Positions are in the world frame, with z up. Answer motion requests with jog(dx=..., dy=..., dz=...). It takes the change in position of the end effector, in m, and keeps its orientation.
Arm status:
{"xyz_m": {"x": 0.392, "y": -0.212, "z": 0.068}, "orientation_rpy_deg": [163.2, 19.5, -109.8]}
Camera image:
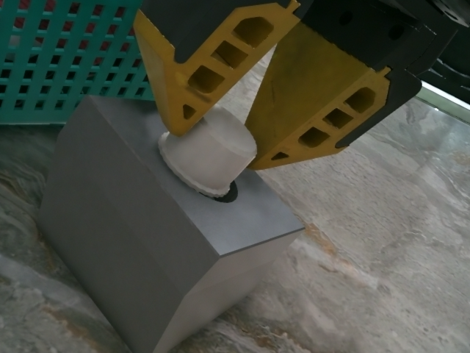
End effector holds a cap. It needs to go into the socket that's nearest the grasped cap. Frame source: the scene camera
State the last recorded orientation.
[163.2, 19.5, -109.8]

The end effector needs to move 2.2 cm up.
jog(dx=0.000, dy=0.000, dz=0.022)
